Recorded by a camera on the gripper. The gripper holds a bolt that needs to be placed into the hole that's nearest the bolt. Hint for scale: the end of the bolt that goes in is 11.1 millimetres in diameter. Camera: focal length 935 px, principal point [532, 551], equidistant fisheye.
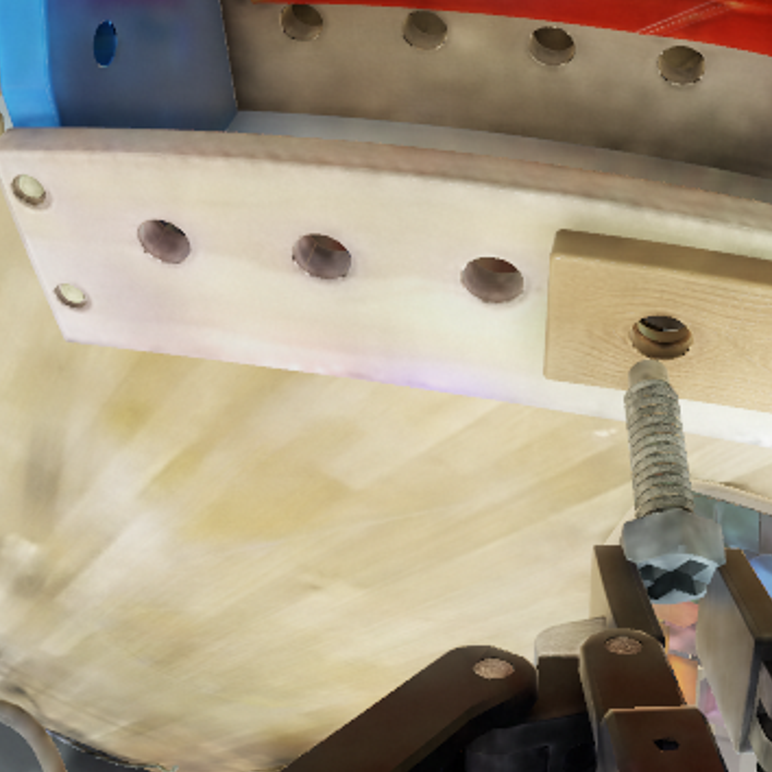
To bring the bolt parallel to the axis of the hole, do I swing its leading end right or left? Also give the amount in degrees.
10° right
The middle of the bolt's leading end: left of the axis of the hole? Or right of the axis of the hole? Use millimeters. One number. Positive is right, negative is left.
-2
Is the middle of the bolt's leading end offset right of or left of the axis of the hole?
left
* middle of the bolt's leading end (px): [647, 371]
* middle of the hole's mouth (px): [660, 338]
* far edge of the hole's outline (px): [658, 359]
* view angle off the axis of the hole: 46°
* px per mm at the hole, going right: 4.6
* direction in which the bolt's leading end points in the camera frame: [-0.02, -0.85, 0.52]
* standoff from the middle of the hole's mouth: 9 mm
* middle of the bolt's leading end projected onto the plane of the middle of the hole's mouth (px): [650, 339]
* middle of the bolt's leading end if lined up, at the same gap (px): [658, 370]
